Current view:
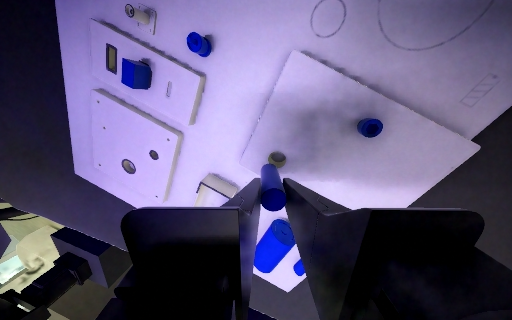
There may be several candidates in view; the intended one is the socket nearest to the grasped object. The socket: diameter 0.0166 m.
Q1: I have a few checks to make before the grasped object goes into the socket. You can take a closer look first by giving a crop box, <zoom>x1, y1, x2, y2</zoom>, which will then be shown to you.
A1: <zoom>210, 130, 310, 230</zoom>
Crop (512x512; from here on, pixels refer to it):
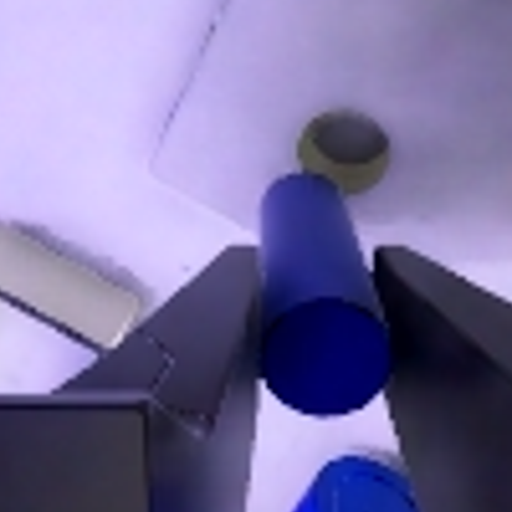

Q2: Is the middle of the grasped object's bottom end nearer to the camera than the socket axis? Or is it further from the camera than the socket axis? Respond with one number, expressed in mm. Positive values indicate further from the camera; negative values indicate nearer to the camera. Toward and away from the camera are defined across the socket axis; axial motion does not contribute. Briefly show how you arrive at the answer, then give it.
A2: Leading end at (302,213), socket at (343,153)
Gap along the axis ≈ 8.8 mm
Pushed straight in, it lands at (309,192)
Its miss has a component of 47.4 px further from the camera
Scale that way ≈ 4.91 px/mm
Offset = 47.4 / 4.91 = 9.7 mm
=> 9.7

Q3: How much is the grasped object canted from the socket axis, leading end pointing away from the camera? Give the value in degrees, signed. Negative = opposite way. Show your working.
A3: Leading end at (302,213)
30 mm back along its center line: (314,287)
If it were straight, that would be at (272,304)
The difference has a component of 26.5 px nearer to the camera
At about 5.91 px/mm, that's 26.5 / 5.91 = 4.5 mm
Its tail end leans asin(4.5 / 30) = 9° that way, so its leading end points further from the camera
=> 9

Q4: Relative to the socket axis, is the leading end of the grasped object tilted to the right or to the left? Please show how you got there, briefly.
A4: Leading end at (302,213)
30 mm back along its center line: (314,287)
If it were straight, that would be at (272,304)
The difference has a component of 35.4 px to the right
At about 7.05 px/mm, that's 35.4 / 7.05 = 5.0 mm
Its tail end leans asin(5.0 / 30) = 10° that way, so its leading end points to the left
=> left
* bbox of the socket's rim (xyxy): [297, 109, 389, 195]
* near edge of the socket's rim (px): (356,111)
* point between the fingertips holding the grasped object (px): (303,281)
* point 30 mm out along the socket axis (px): (323,228)
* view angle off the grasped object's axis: 21°
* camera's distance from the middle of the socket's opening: 14.5 cm
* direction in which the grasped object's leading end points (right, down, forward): [0.03, -0.28, 0.96]
